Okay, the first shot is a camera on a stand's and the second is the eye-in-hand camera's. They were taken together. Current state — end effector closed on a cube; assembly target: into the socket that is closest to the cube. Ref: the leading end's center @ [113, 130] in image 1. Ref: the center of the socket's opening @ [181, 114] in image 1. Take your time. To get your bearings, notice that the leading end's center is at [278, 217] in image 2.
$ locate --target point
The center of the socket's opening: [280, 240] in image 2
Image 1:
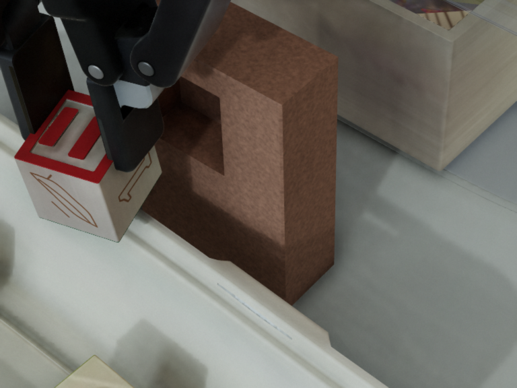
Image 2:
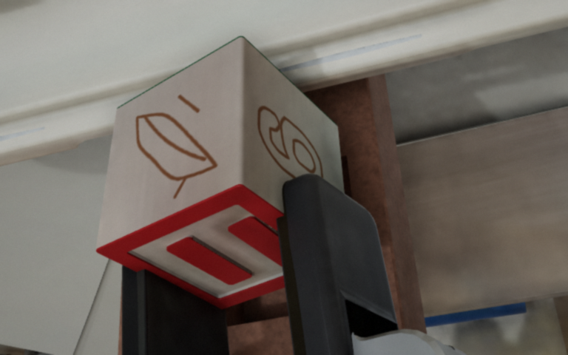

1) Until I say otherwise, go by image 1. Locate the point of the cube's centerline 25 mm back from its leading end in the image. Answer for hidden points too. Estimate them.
[74, 189]

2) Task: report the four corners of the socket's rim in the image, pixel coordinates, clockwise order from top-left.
[137, 51], [219, 97], [224, 176], [146, 130]

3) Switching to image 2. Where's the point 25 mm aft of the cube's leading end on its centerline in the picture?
[189, 155]

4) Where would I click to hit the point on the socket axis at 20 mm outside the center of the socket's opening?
[243, 207]

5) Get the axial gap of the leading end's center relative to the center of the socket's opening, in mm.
22.5 mm

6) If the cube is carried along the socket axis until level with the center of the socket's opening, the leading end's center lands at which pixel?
[317, 255]

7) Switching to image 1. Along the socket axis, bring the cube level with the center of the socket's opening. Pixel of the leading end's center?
[161, 92]

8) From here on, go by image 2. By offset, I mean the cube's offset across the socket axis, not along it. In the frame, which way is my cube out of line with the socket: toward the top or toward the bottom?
bottom

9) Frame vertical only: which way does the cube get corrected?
Toward the top

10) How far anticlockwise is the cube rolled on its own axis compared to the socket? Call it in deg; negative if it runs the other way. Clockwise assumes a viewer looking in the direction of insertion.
2

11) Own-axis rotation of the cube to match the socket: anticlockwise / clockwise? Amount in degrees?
clockwise, 2°

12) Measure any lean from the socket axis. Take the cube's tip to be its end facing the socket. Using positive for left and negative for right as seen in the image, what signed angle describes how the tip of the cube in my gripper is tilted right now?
-15°

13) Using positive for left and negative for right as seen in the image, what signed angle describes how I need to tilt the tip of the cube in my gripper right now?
15°

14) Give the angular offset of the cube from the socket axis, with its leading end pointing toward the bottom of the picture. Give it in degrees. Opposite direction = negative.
6

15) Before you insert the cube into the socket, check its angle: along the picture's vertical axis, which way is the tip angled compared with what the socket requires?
Down

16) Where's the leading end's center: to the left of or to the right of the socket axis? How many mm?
right, 8.6 mm

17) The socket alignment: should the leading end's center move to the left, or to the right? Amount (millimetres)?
left, 8.6 mm

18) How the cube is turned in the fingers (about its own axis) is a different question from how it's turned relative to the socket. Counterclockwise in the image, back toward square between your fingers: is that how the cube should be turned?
Yes

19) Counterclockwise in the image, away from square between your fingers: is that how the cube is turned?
No
